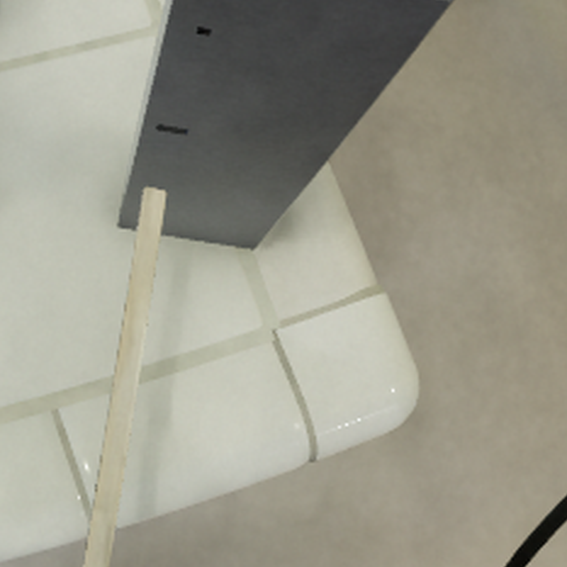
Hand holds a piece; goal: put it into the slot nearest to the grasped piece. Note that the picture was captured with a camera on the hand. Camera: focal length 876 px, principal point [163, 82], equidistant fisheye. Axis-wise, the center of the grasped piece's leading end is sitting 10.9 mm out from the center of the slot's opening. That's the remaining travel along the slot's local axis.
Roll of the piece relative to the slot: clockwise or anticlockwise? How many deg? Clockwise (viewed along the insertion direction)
Hard to tell from this view: somewhere between 45.0° clockwise and 3.0° anticlockwise. I'd look again from closer, or from another side.

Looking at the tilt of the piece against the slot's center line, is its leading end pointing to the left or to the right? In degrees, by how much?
Right, 0.7°

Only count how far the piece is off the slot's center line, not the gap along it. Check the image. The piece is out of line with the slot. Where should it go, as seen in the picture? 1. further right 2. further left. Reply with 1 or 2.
1

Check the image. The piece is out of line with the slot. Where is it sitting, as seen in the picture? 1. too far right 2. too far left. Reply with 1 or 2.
2

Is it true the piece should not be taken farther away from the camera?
Yes

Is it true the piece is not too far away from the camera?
No

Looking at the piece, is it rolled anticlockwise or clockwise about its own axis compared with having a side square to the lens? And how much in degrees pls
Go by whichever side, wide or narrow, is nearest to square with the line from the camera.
Can't tell exactly from this view: somewhere between 49.0° clockwise and 1.0° clockwise. I'd look again from closer, or from another side.

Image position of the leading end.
[155, 189]

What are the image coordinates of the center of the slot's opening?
[172, 129]

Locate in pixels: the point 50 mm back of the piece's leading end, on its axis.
[117, 415]

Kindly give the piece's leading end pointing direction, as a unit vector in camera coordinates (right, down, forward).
[0.15, -0.89, 0.43]

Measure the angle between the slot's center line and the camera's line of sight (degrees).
66.7°

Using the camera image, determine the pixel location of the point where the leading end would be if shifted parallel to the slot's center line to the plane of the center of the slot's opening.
[162, 144]

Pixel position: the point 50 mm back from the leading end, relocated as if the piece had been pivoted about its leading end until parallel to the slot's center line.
[120, 415]
